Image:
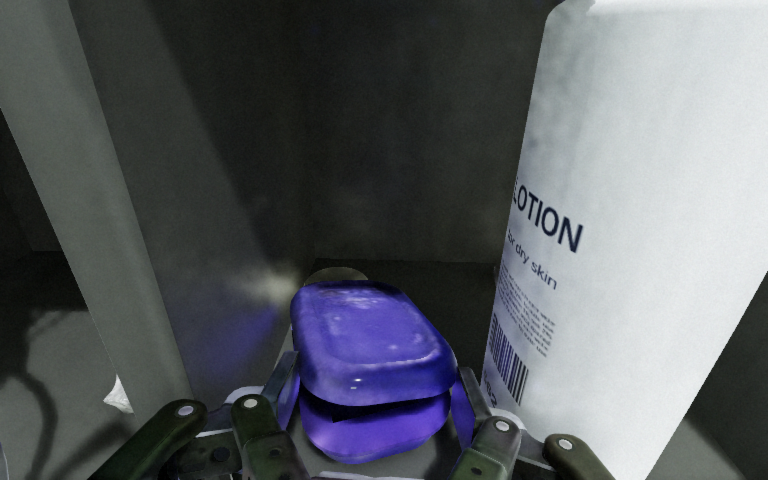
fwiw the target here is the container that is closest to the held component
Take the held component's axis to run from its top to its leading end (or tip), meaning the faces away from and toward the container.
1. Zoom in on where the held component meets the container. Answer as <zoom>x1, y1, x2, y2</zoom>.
<zoom>180, 110, 550, 480</zoom>
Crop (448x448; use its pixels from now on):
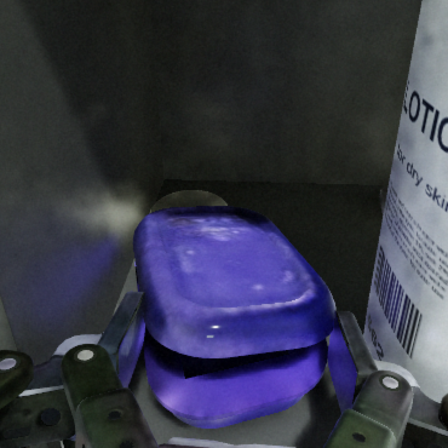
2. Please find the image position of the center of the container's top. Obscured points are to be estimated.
(221, 295)
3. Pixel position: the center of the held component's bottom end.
(222, 270)
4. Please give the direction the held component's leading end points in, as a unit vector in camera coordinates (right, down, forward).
[-0.09, 0.96, 0.25]
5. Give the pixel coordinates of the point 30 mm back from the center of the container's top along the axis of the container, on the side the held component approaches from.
(220, 242)
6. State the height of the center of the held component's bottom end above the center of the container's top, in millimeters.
15.1 mm
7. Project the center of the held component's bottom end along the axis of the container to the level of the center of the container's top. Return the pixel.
(222, 296)
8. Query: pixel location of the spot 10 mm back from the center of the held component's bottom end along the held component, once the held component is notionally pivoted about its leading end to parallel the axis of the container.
(222, 252)
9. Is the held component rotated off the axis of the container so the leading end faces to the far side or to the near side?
near side
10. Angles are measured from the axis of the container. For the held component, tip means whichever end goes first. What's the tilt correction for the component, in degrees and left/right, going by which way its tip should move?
5° right
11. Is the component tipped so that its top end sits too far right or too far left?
right
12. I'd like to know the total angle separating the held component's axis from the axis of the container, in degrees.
14°
